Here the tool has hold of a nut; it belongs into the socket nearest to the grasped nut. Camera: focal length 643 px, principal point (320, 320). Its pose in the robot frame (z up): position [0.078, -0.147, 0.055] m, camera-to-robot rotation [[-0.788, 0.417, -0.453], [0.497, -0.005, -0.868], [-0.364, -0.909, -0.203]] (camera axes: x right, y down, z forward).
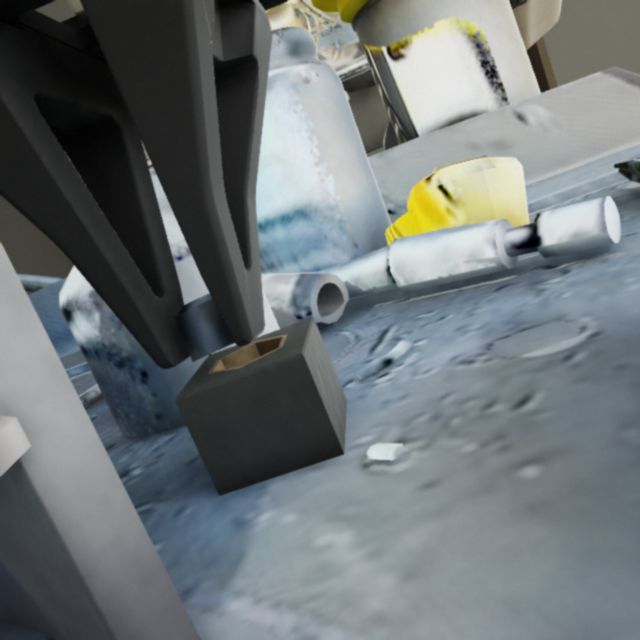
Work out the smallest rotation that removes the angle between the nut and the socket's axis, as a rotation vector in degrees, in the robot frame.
[-11, 2, 0]
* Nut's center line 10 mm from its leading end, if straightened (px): (209, 307)
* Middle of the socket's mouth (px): (248, 353)
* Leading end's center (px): (226, 346)
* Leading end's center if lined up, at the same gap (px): (243, 341)
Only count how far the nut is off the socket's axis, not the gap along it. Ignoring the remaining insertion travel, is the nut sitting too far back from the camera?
Yes.
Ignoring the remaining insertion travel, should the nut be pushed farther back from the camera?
No.
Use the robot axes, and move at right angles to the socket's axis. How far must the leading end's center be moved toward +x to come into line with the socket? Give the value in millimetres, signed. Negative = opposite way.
-3.0
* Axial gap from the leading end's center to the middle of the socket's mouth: 3.1 mm
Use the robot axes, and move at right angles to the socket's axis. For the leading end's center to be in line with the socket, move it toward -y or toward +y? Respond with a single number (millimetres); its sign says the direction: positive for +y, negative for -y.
3.6
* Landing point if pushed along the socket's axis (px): (231, 358)
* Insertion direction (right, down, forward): [0.36, 0.91, 0.20]
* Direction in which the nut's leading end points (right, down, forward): [0.42, 0.91, 0.02]
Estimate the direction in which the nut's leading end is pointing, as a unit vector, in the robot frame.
[0.04, 0.18, -0.98]
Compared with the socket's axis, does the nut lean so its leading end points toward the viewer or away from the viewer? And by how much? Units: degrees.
Toward, 10.7°
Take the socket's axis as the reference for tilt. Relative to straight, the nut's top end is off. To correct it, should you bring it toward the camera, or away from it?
toward
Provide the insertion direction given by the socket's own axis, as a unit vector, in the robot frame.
[0.00, 0.00, -1.00]
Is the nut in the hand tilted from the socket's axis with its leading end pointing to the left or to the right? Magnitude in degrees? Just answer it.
Right, 1.5°
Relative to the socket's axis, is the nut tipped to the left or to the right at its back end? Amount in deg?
Left, 1.5°
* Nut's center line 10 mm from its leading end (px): (208, 307)
